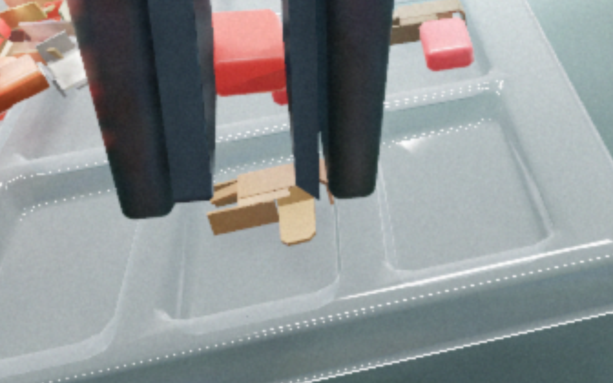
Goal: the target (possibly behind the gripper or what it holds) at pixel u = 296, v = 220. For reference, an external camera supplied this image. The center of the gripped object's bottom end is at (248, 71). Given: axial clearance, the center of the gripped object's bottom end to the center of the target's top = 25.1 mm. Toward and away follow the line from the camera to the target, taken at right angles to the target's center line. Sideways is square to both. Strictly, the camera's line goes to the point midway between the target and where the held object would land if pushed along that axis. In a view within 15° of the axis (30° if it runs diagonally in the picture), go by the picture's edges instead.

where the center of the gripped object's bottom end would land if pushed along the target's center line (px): (299, 250)

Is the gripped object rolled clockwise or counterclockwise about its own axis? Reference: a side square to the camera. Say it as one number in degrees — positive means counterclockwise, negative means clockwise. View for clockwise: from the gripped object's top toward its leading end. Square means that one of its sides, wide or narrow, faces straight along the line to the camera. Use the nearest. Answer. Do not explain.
3.0

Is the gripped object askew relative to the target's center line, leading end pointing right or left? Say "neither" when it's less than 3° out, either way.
left

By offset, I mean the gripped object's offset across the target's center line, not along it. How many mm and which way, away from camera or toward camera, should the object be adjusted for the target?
5.8 mm away from the camera.

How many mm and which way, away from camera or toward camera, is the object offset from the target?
5.8 mm toward the camera.
